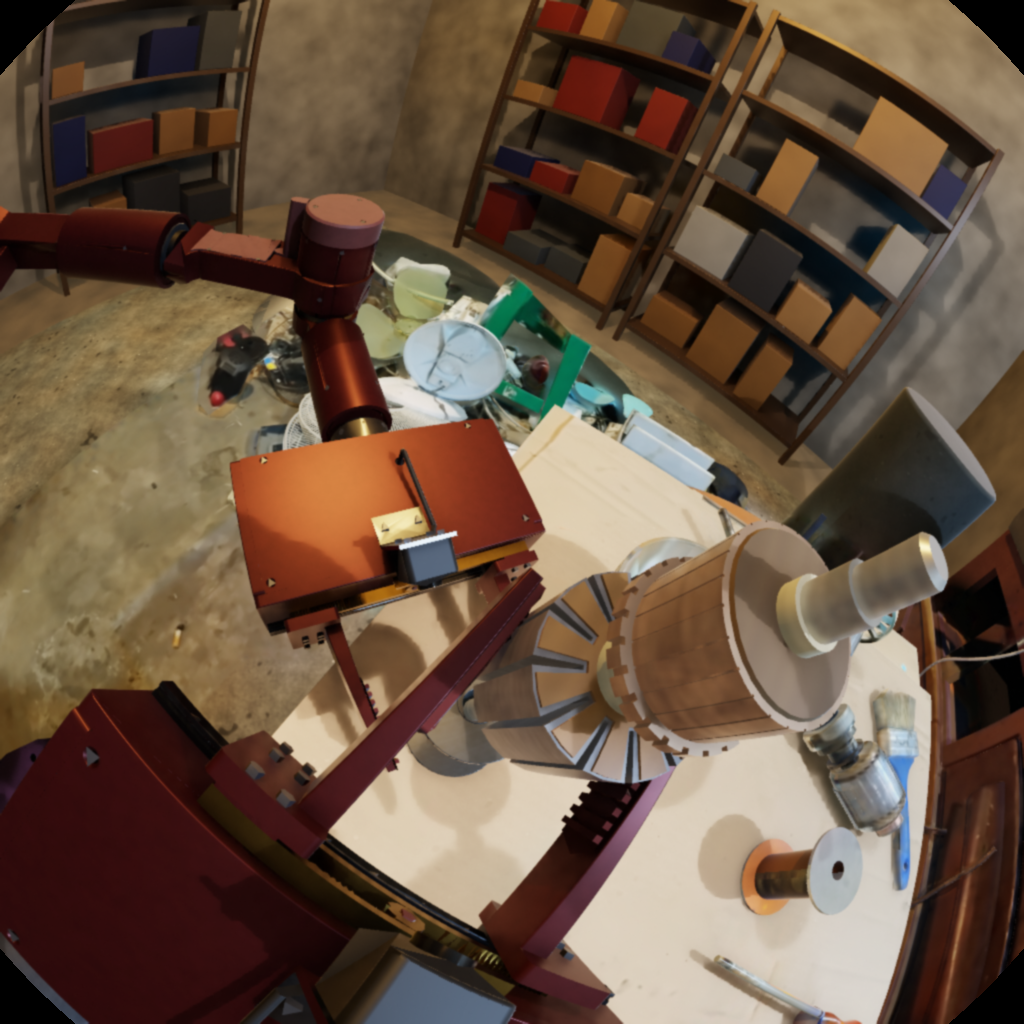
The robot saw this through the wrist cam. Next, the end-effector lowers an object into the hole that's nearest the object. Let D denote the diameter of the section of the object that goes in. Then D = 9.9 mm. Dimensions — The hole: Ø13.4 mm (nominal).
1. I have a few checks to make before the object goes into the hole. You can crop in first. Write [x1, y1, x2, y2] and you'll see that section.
[430, 660, 530, 760]
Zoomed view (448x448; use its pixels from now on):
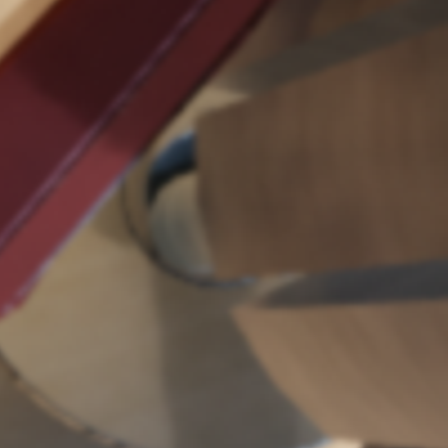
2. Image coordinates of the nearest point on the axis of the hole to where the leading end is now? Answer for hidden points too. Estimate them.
(222, 188)
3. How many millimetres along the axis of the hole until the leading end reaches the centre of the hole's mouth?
3.1 mm
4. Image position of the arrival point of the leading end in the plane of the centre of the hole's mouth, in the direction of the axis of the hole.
(189, 230)
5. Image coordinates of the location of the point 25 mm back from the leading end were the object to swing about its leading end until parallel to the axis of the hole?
(258, 157)
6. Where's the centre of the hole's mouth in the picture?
(215, 196)
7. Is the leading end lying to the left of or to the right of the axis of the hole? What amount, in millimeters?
2.6 mm left
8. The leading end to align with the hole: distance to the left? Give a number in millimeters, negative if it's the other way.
-2.6
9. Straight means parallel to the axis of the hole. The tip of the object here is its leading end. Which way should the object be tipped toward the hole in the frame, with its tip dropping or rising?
dropping
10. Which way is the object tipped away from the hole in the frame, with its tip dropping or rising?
rising
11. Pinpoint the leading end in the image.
(196, 223)
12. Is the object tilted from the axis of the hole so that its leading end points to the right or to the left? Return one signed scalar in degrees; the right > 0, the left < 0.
-4.0
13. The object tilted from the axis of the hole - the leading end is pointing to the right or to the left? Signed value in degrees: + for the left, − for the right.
4.0
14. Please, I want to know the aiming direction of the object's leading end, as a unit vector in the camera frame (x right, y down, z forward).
[-0.35, 0.44, 0.83]
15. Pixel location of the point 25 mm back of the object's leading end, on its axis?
(275, 209)
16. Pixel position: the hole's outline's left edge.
(147, 189)
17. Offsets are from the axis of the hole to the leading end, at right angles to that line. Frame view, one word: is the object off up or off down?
down
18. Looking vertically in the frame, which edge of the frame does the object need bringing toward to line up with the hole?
The top edge
